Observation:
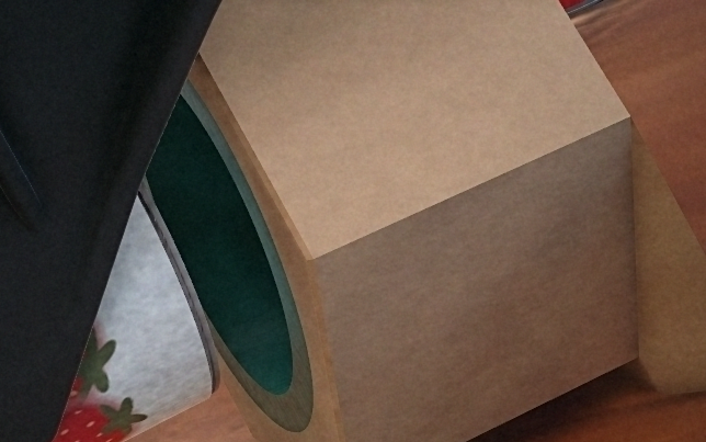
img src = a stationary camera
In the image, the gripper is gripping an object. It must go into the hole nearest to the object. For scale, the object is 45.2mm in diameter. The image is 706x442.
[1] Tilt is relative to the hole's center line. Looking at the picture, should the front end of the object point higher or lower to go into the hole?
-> lower
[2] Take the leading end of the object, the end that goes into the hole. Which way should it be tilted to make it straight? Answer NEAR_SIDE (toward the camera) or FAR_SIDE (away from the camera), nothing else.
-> FAR_SIDE
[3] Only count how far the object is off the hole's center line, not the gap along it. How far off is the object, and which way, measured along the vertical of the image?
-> 2.2 mm toward the top
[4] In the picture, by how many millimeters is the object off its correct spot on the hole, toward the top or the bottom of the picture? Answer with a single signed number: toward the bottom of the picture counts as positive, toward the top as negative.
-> -2.2 mm
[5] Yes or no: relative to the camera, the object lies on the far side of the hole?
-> No
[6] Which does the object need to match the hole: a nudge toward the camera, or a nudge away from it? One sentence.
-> It needs a nudge away from the camera.
